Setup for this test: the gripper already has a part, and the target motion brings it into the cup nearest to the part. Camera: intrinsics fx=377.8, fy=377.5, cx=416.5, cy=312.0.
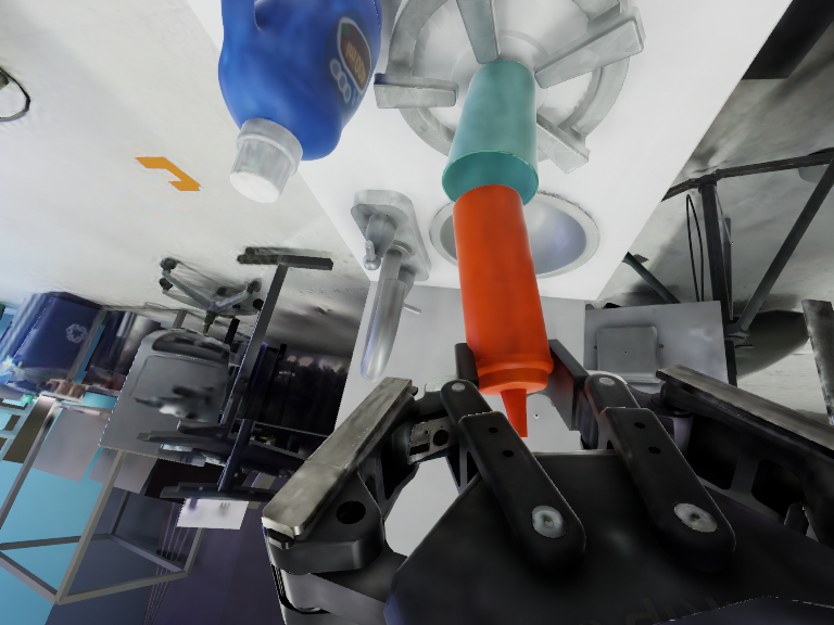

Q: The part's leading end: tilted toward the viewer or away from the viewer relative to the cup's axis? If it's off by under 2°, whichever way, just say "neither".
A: Away
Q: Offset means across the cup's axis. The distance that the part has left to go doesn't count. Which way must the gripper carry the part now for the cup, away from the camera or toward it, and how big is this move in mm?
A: Toward the camera, 2.9 mm.
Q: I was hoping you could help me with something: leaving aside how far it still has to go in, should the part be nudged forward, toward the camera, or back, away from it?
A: forward
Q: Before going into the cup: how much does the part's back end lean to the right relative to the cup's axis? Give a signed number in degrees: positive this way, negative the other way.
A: 13
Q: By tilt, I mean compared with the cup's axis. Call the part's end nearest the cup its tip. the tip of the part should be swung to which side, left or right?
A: right
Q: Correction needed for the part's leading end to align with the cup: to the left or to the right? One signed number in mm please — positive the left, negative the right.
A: 0.4
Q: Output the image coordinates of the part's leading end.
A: [486, 207]
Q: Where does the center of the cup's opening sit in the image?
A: [488, 185]
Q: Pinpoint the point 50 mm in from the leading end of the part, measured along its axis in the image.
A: [499, 296]
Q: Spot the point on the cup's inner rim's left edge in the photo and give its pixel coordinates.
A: [443, 181]
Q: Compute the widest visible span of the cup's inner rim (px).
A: 92 px
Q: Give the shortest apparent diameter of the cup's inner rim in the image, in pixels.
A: 61 px
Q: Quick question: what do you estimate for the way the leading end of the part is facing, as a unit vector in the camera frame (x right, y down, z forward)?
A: [-0.04, -0.92, 0.40]
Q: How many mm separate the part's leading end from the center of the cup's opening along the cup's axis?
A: 11.0 mm
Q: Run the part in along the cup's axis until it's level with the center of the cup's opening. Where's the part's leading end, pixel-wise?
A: [488, 189]
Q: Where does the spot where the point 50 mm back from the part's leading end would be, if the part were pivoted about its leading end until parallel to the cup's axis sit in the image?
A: [473, 297]
